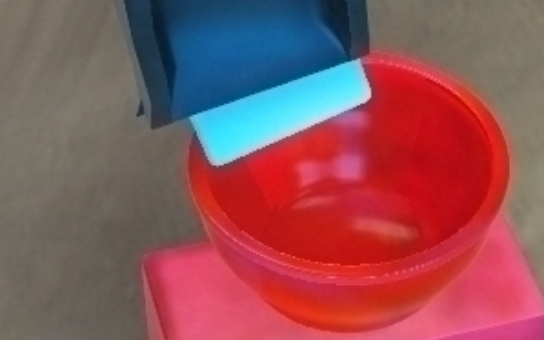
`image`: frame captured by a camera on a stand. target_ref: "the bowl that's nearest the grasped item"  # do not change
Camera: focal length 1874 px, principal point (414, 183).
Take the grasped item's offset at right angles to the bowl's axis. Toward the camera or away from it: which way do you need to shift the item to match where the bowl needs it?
Away

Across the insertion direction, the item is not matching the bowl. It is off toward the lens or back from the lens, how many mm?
Toward the lens, 2 mm.

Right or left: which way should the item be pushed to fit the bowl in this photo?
It should be pushed to the right.

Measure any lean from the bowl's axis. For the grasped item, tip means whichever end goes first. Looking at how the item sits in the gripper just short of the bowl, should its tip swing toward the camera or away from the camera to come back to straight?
Its tip should swing 11° away from the camera.

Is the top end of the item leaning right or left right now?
Left

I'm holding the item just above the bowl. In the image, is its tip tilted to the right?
Yes

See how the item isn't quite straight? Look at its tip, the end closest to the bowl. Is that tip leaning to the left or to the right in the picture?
Right
